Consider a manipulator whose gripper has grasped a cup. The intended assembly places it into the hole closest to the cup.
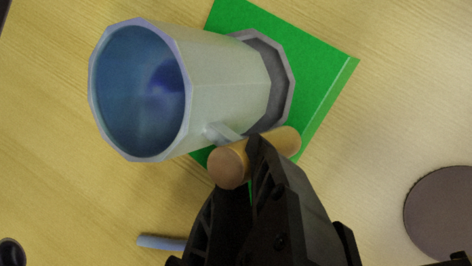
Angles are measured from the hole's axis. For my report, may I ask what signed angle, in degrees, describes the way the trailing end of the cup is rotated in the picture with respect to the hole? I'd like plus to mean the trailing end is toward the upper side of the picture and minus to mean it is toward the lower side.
-2°
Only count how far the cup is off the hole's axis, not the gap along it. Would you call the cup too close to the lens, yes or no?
No
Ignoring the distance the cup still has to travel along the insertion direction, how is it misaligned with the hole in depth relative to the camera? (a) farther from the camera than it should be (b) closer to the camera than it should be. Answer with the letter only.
a
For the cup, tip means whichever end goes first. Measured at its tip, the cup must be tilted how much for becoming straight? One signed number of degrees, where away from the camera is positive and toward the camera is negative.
-4°
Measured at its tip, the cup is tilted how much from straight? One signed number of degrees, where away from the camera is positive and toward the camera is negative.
+4°
